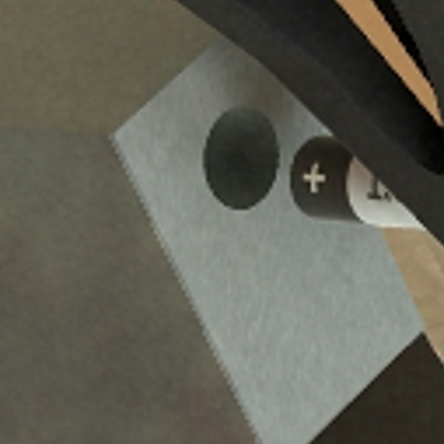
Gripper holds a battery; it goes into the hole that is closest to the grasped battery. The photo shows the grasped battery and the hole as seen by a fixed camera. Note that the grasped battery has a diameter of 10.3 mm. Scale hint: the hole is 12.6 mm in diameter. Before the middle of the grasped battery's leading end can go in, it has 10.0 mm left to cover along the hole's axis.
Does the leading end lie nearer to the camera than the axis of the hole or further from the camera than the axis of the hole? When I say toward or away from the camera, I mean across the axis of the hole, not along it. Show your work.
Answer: Leading end at (310, 176), hole at (241, 157)
Gap along the axis ≈ 10.0 mm
Pushed straight in, it lands at (252, 172)
Its miss has a component of 12.2 px further from the camera
Scale that way ≈ 6.01 px/mm
Offset = 12.2 / 6.01 = 2.0 mm
=> Further
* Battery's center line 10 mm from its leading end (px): (370, 181)
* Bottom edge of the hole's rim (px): (237, 210)
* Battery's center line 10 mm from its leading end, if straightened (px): (369, 180)
